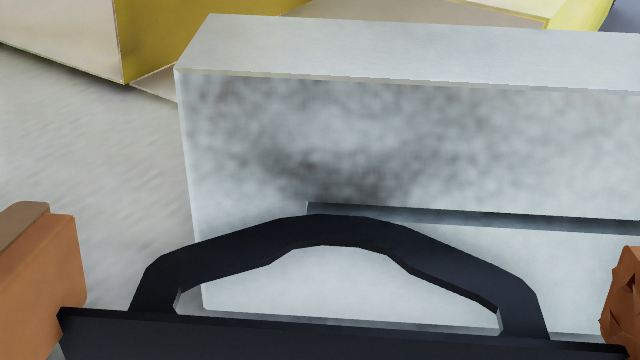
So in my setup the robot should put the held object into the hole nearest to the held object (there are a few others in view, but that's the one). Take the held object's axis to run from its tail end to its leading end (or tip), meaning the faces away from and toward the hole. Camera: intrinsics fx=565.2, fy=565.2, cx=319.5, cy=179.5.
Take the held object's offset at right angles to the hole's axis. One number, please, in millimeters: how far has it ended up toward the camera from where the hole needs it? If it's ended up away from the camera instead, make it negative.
+4.1 mm

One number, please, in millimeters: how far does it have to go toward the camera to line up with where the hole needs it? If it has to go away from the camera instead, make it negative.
-4.1 mm

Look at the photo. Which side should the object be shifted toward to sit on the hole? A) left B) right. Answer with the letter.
B

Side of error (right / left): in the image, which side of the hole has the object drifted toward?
Left

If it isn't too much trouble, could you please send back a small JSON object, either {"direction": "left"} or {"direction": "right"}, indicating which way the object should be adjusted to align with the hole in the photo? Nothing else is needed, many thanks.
{"direction": "right"}

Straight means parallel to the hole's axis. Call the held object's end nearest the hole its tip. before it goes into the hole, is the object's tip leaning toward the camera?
yes
